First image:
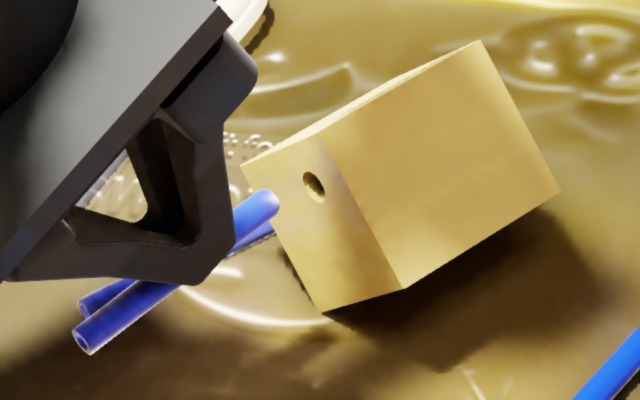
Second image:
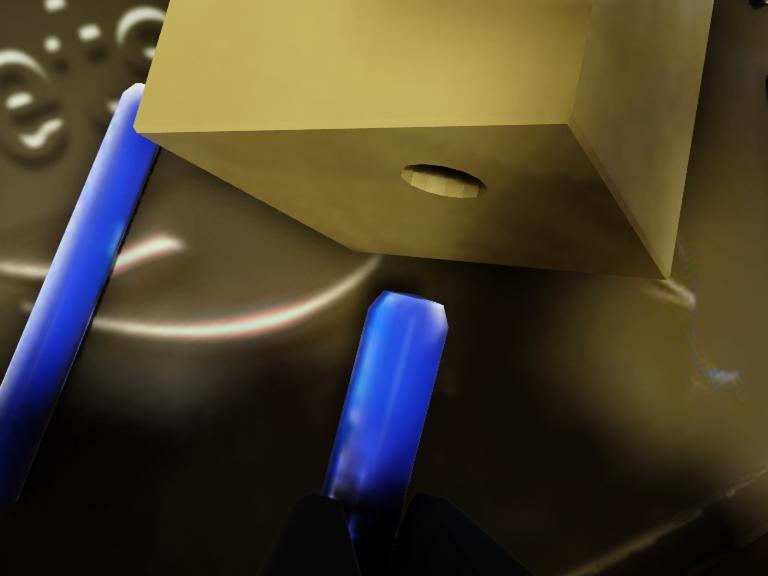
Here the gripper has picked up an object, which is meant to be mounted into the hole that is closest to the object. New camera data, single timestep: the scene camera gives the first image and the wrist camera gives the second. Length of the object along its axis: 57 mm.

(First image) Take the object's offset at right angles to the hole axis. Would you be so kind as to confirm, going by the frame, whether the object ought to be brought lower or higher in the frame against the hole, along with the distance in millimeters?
Lower, 2.6 mm

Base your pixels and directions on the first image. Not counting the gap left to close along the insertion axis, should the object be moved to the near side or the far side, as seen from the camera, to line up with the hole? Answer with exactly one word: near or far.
far

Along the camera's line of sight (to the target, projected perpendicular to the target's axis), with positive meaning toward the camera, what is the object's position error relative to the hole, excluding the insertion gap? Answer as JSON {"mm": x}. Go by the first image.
{"mm": 1.3}

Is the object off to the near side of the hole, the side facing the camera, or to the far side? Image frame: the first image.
near

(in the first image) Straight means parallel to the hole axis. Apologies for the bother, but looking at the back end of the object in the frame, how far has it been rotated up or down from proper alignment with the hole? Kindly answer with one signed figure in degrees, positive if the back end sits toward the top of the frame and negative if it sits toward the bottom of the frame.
-6°

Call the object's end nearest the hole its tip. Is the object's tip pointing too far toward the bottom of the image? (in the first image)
No

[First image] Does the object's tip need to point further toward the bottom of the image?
Yes

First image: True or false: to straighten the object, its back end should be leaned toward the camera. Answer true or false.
true

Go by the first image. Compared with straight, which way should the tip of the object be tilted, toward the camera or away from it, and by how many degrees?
Away from the camera, 7°

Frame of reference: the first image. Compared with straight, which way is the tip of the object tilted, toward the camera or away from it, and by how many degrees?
Toward the camera, 7°
